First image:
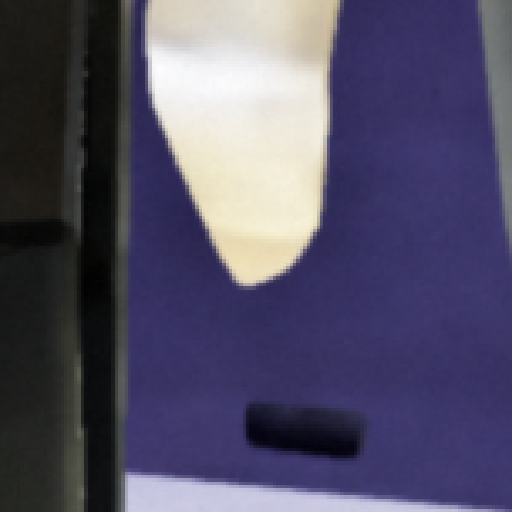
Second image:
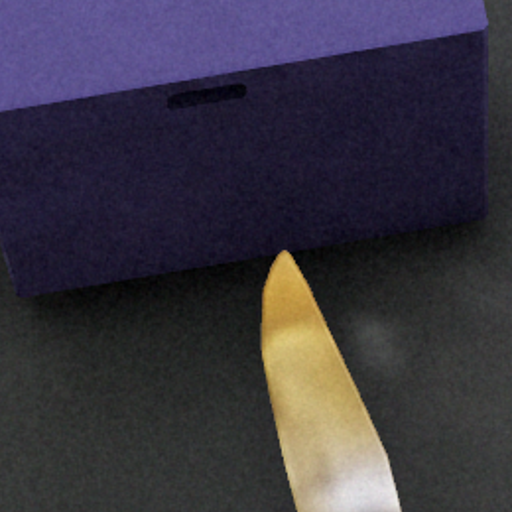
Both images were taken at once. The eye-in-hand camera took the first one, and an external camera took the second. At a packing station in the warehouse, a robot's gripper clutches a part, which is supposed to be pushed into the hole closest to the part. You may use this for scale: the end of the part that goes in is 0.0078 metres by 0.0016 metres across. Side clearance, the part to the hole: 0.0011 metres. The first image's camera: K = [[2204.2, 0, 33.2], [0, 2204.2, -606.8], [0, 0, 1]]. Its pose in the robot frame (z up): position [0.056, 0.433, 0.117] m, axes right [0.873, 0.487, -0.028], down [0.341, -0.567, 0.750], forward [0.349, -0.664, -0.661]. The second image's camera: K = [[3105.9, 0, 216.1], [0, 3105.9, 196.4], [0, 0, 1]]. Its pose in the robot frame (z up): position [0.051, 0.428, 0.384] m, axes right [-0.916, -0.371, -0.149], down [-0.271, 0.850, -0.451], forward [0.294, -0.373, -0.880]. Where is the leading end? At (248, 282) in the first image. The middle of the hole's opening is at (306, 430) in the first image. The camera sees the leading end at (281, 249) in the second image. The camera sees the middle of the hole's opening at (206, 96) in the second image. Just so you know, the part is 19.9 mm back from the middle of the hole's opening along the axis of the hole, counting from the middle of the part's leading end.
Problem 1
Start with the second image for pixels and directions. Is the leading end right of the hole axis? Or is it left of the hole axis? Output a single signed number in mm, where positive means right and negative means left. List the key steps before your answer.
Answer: Leading end at (281, 249), hole at (206, 96)
Gap along the axis ≈ 19.9 mm
Pushed straight in, it lands at (255, 104)
Its miss has a component of 46.5 px right
Scale that way ≈ 8.31 px/mm
Offset = 46.5 / 8.31 = 5.6 mm
Final answer: 5.6
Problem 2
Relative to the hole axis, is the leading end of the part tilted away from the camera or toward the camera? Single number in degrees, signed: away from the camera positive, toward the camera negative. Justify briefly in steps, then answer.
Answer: Leading end at (281, 249)
20 mm back along its center line: (311, 402)
If it were straight, that would be at (308, 402)
The difference has a component of 1.0 px away from the camera
At about 3.56 px/mm, that's 1.0 / 3.56 = 0.3 mm
Its tail end leans asin(0.3 / 20) = 1° that way, so its leading end points toward the camera
Final answer: -1
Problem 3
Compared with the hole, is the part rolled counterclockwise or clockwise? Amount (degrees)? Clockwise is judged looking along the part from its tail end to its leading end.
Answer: 3° clockwise
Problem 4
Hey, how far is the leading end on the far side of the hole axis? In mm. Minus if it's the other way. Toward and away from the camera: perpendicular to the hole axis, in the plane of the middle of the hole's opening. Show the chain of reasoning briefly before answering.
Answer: The second image: leading end at (281, 249), hole at (206, 96)
The first image: leading end at (248, 282), hole at (306, 430)
Let g be the gap along the axis, d the offset away from the second image's camera, and s the offset to the right in the second image
s ≈ 5.6 mm
In the second image it looks 19.3 mm out along the axis: 0.87 g + 0.5 d = 19.3
In the first image it looks 8.6 mm out along the axis: 0.29 g + 0.94 d - 0.2 s = 8.6
Solving: g = 19.7 mm, d = 4.2 mm
Final answer: 4.2
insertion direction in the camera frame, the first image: [0.03, 0.66, 0.75]
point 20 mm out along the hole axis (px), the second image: (231, 242)
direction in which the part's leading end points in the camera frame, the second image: [-0.17, -0.87, 0.46]
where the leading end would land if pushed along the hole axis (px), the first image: (237, 370)
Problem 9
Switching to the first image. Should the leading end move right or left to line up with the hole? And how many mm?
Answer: 6.2 mm right
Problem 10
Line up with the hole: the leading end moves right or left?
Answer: right
